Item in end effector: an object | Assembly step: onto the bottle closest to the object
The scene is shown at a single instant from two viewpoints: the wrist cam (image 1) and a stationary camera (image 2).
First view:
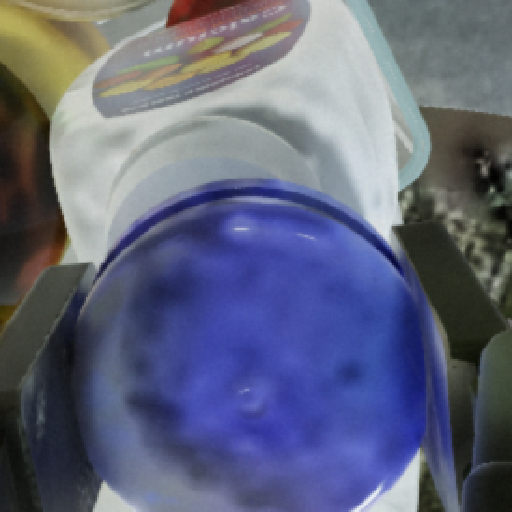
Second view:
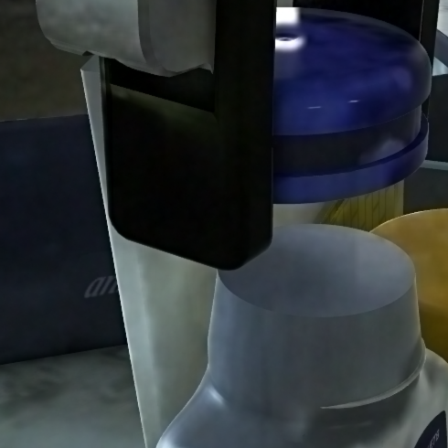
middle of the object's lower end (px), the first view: (250, 336)
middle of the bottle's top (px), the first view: (213, 260)
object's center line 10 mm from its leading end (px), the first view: (250, 376)
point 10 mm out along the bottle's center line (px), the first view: (210, 287)
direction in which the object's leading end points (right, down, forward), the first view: [0.00, -0.25, 0.97]
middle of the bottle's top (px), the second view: (316, 265)
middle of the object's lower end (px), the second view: (285, 146)
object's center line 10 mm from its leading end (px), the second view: (285, 77)
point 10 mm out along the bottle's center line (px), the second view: (317, 206)
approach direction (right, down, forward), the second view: [-0.02, 0.86, 0.51]
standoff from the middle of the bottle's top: 20.7 mm
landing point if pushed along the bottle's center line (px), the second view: (285, 274)
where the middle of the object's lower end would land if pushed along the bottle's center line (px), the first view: (249, 273)
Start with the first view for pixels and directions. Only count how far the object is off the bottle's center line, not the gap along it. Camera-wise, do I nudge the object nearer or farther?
nearer
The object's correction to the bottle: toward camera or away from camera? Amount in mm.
Toward camera, 1.7 mm.
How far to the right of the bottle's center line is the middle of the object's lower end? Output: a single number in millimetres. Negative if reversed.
5.3
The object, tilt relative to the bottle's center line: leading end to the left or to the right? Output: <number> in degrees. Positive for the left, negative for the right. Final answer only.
0
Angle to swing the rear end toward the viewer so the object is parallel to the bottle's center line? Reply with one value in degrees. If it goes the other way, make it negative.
1
